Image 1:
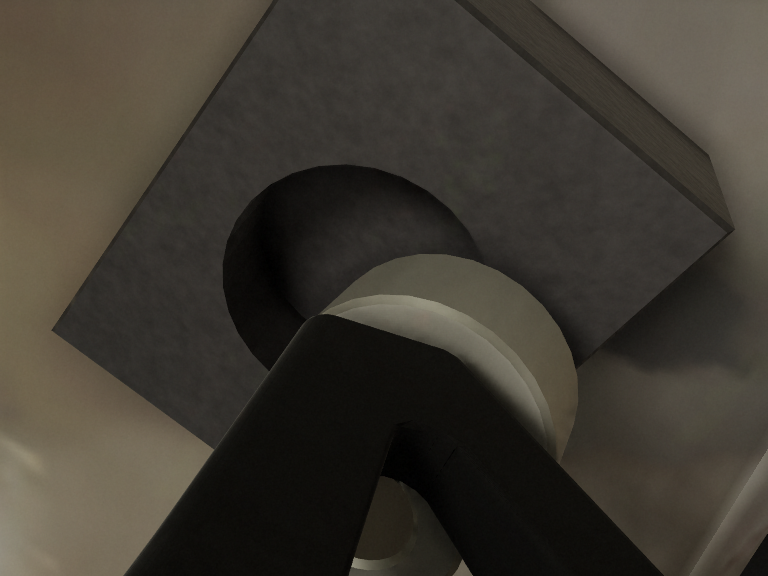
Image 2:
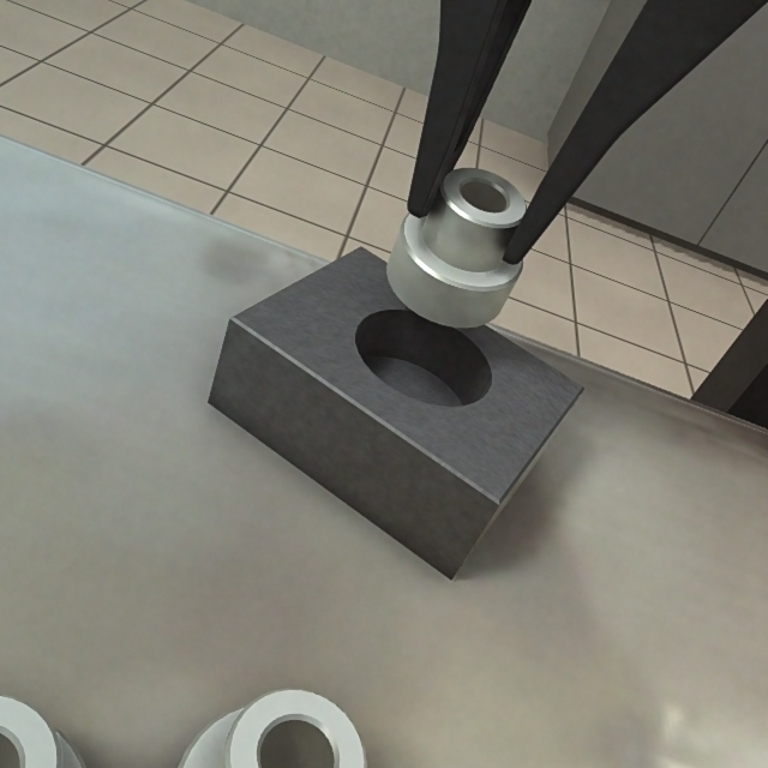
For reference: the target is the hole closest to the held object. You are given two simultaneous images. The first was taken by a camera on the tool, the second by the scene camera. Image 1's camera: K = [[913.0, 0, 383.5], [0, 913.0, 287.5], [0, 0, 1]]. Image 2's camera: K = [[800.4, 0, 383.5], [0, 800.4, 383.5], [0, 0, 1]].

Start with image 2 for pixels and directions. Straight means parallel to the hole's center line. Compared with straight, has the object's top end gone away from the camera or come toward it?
Toward

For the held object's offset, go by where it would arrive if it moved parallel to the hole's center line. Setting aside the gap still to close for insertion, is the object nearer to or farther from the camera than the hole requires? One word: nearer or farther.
farther

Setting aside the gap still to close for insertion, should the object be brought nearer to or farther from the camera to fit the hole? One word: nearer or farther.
nearer

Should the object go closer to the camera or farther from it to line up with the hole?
Closer
